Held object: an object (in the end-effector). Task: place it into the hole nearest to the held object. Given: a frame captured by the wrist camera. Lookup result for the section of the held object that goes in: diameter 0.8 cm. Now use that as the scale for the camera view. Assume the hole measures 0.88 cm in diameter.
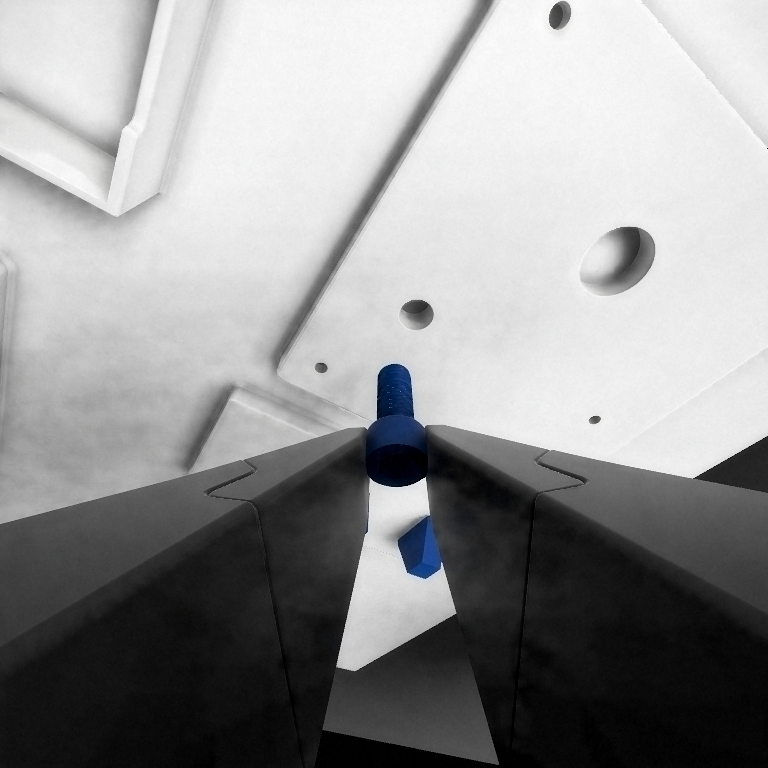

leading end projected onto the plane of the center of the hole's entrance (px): [393, 339]
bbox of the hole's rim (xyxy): [399, 300, 433, 330]
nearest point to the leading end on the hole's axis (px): [420, 351]
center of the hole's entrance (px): [416, 315]

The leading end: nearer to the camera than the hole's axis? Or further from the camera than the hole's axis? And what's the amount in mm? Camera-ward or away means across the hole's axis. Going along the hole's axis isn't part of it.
further, 7.0 mm

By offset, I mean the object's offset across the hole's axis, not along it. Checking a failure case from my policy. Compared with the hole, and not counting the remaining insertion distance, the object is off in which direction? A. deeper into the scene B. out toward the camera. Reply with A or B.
A
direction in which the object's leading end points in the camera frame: [0.00, -0.62, 0.79]
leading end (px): [394, 377]
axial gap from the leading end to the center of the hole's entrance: 17.0 mm
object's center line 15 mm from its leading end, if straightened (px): [395, 420]
